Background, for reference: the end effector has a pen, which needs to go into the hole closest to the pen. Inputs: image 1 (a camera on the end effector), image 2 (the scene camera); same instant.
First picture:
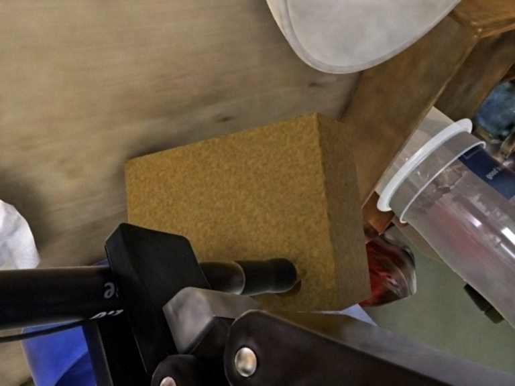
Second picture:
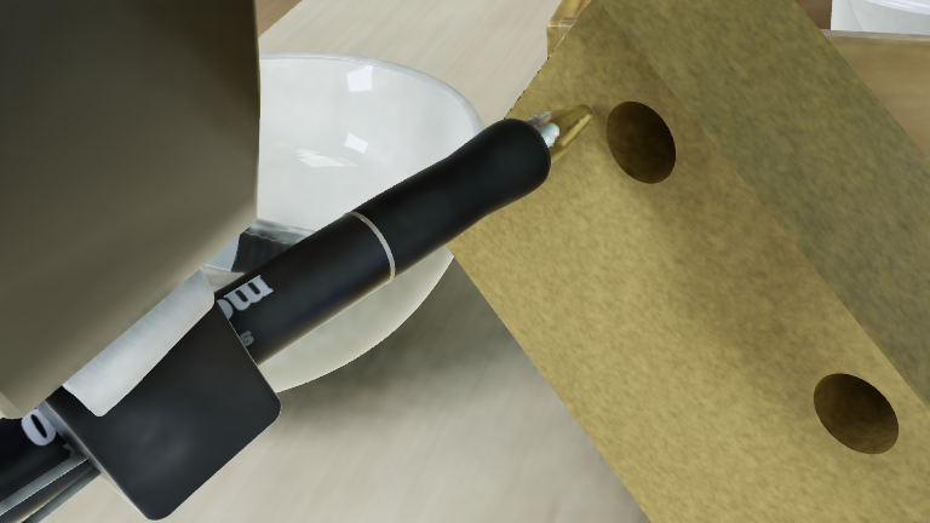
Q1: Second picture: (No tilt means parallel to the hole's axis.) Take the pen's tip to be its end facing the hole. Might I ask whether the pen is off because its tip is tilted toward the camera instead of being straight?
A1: Yes
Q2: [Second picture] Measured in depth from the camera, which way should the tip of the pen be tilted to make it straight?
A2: Away from the camera
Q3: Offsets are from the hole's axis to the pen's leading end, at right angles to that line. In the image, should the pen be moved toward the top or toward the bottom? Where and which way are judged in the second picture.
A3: Bottom
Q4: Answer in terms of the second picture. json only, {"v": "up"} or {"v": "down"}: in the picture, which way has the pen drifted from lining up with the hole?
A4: {"v": "up"}
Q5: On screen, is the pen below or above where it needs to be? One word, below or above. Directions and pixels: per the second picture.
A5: above
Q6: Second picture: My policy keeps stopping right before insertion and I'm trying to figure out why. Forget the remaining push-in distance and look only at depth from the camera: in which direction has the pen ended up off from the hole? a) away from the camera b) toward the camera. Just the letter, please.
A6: a
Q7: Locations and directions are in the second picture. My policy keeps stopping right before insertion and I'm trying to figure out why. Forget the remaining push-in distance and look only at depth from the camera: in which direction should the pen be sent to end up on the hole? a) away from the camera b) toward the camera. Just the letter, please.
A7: b
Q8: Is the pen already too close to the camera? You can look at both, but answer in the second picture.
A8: No
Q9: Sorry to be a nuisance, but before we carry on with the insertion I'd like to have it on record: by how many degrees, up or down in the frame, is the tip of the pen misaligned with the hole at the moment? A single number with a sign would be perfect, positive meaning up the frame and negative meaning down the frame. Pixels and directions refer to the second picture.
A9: +3°
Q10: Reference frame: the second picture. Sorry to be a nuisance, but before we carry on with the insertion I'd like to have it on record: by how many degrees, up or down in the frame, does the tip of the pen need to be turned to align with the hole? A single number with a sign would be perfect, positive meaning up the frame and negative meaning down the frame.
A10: -3°
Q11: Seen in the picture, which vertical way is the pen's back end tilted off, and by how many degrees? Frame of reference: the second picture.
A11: Down, 3°
